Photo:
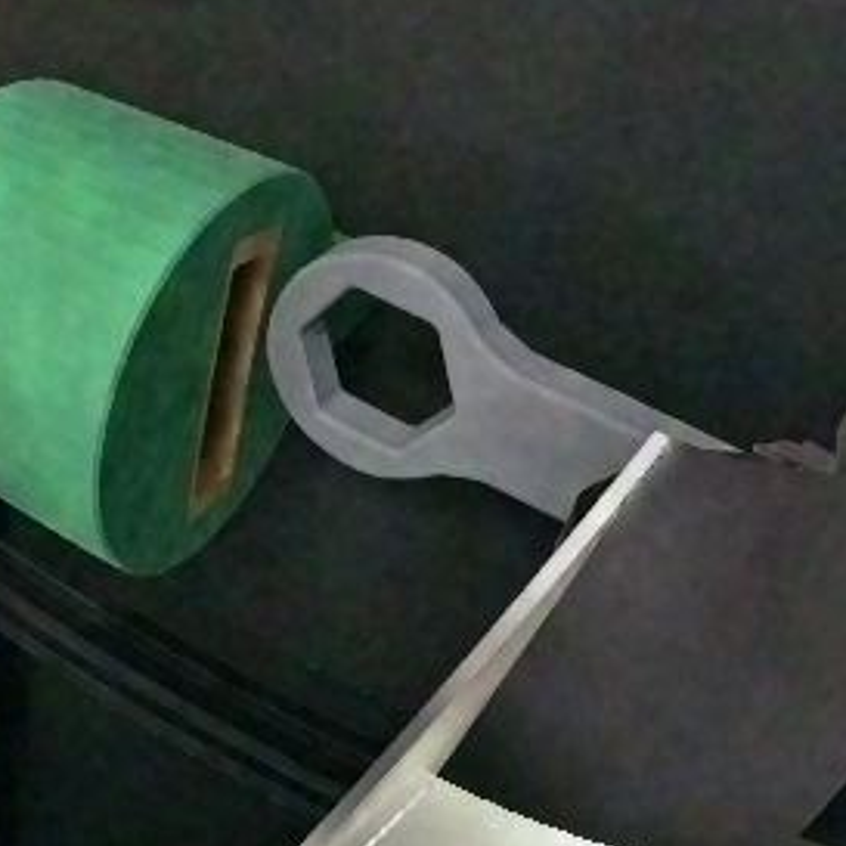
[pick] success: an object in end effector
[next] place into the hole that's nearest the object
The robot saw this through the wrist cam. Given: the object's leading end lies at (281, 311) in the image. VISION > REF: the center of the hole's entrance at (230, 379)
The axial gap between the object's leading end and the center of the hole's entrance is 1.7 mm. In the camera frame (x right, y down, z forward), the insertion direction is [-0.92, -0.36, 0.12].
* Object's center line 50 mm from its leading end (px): (569, 450)
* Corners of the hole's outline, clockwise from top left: (233, 267), (274, 249), (229, 472), (192, 502)
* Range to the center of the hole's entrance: 15.2 cm
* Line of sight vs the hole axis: 67 degrees
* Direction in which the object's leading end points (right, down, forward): [-0.91, -0.41, 0.10]
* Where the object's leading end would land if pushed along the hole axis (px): (272, 307)
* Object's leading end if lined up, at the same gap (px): (239, 383)

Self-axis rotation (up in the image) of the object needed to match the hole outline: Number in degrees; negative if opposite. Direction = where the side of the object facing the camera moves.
7

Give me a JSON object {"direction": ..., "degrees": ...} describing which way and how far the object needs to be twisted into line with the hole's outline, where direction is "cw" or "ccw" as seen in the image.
{"direction": "cw", "degrees": 7}

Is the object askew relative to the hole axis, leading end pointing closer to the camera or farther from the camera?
Closer

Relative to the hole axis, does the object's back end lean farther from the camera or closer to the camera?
Farther

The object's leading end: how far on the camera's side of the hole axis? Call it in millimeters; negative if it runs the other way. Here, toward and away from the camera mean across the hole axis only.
-4

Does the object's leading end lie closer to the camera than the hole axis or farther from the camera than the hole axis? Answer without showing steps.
Farther

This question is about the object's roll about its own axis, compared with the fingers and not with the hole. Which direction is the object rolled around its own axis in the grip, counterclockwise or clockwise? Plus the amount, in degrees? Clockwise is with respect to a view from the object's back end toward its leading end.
Counterclockwise, 2 degrees

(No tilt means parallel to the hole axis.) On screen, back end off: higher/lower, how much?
Lower, 3°
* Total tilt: 3 degrees
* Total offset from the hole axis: 13 mm
